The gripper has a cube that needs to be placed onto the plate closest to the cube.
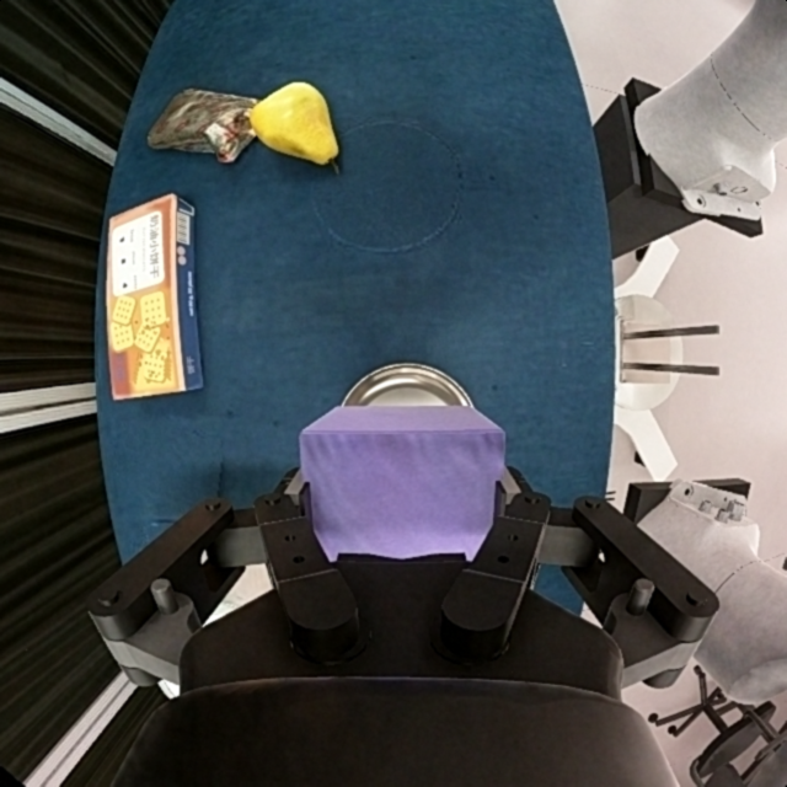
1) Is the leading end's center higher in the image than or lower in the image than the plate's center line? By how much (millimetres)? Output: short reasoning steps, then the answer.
Leading end at (404, 474), plate at (407, 439)
Gap along the axis ≈ 154.8 mm
Pushed straight on, it lands at (404, 424)
Its miss has a component of 15.2 px toward the top of the picture
Scale that way ≈ 1.06 px/mm
Offset = 15.2 / 1.06 = 14.3 mm
Answer: 14.3 mm higher
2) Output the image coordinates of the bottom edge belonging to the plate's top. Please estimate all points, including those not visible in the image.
(406, 494)
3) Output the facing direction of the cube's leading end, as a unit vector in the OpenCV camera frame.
[0.02, -0.09, 1.00]
